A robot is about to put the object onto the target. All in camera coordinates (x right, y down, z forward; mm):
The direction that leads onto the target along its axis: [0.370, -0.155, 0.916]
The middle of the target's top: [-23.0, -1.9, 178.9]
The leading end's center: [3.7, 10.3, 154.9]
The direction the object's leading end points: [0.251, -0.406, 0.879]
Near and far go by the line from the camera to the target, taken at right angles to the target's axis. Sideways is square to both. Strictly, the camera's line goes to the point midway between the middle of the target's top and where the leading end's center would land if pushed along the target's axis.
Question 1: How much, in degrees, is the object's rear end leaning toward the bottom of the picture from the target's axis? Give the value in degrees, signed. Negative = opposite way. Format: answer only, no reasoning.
16

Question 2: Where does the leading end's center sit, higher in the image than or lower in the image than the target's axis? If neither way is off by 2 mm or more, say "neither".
lower

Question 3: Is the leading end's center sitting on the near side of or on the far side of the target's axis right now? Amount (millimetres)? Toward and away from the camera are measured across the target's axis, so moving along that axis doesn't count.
27.8 mm to the near side
